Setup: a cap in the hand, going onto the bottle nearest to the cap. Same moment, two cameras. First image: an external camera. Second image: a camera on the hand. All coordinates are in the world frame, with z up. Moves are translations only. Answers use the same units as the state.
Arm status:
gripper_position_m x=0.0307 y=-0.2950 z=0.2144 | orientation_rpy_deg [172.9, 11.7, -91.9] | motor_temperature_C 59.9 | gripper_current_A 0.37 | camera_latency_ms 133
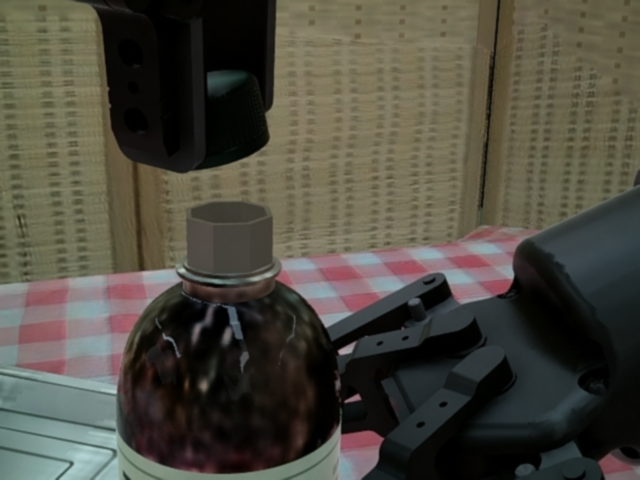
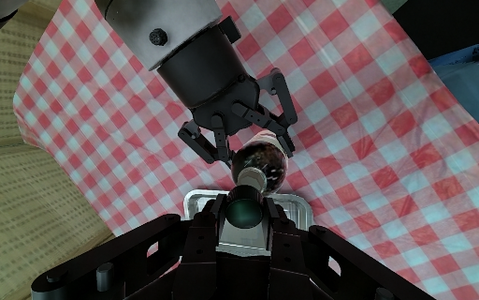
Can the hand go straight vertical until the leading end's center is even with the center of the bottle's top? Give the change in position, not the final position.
x=0.0000 y=0.0000 z=-0.0168
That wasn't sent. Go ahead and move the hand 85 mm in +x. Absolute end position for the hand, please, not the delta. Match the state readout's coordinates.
x=0.1157 y=-0.2950 z=0.2144
